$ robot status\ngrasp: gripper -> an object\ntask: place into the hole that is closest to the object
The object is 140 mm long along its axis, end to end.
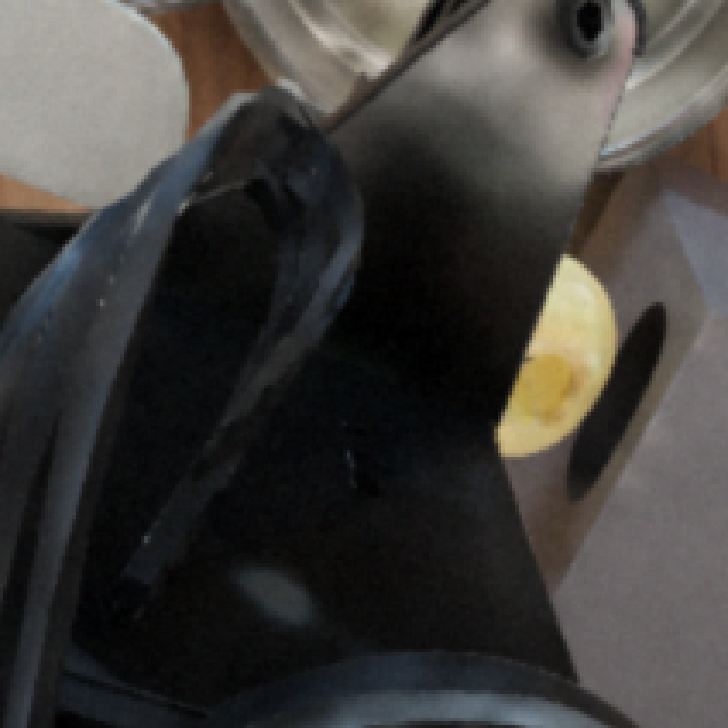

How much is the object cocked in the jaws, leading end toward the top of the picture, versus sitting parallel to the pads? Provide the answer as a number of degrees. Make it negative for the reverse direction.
-1
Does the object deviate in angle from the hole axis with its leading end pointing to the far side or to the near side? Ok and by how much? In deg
7 deg to the far side
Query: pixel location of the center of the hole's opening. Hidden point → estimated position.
x=615, y=400
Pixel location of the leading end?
x=597, y=386
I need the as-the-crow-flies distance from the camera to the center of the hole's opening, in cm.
17.7 cm
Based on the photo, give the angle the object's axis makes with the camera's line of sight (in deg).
68
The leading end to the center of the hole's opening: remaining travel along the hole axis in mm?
3.0 mm
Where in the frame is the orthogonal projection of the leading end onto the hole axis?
x=595, y=390
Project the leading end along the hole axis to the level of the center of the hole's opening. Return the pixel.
x=618, y=396
